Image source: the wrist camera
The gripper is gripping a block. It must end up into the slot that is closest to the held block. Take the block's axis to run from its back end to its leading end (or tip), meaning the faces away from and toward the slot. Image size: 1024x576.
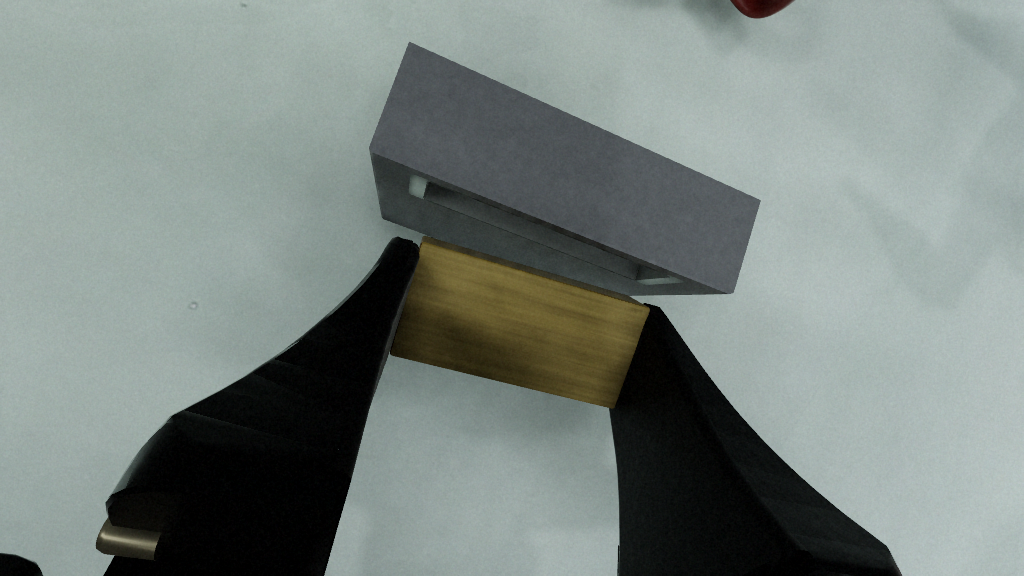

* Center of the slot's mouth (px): [544, 236]
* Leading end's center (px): [536, 271]
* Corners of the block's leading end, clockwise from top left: [422, 234], [629, 295], [651, 308], [421, 241]
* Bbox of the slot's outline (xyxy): [422, 180, 671, 280]
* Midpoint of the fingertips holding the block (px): [523, 298]
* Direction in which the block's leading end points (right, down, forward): [0.30, -0.94, -0.15]
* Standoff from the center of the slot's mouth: 8 mm
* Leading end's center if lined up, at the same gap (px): [533, 269]
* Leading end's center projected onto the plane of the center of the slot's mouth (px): [546, 239]

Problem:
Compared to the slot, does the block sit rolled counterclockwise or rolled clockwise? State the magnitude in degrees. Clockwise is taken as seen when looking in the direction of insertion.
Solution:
0 degrees

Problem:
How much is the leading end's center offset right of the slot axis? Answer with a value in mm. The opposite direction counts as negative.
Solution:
+1

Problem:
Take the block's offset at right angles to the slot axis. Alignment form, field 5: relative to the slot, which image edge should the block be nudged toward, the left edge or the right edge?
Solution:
Left edge

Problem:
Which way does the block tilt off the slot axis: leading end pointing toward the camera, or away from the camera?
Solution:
Toward

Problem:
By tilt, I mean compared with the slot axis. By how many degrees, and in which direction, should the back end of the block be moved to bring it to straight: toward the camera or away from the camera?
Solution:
14°, toward the camera

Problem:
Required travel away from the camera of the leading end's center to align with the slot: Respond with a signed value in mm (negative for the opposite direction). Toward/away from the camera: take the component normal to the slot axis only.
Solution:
-2

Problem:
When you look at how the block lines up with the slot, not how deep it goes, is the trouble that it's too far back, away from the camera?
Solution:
Yes
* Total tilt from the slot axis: 14 degrees
